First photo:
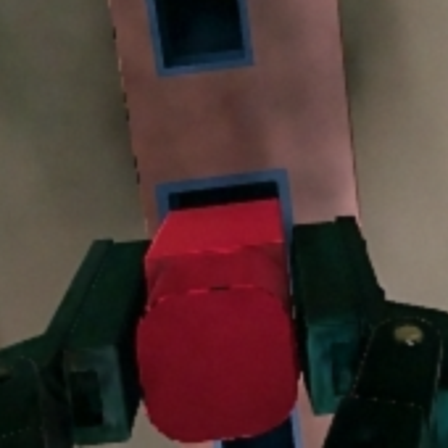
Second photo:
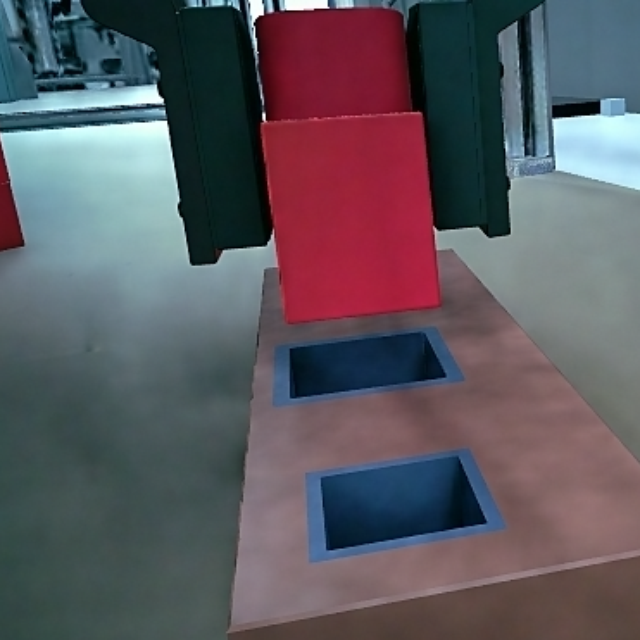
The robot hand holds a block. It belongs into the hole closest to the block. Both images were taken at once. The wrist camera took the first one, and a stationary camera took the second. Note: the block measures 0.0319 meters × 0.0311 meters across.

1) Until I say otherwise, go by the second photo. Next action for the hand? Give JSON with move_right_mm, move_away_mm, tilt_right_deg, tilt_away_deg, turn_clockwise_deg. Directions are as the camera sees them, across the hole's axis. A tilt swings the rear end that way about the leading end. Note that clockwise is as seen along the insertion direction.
{"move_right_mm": -0.7, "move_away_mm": 0.5, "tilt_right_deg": 0, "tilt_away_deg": -8, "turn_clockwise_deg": 0}
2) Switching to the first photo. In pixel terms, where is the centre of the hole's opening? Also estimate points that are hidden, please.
[229, 239]
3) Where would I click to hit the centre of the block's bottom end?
[230, 261]
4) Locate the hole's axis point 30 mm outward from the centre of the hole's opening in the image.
[225, 291]
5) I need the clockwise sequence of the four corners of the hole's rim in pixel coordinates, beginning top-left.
[167, 193], [277, 180], [289, 283], [183, 297]
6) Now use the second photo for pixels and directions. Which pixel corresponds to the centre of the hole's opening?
[363, 361]
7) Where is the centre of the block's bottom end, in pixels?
[360, 305]
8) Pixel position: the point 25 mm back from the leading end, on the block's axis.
[347, 189]
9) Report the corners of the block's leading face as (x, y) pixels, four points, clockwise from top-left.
[288, 304], [422, 290], [442, 307], [285, 324]
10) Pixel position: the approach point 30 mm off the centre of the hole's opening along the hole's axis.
[348, 228]
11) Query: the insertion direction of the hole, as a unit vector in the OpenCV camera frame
[0.05, 0.94, 0.33]
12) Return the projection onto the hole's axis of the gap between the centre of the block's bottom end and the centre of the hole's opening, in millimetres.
13
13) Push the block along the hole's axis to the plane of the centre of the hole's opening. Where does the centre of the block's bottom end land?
[366, 362]
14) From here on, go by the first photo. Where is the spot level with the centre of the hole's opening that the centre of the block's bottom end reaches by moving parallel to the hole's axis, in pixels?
[232, 240]
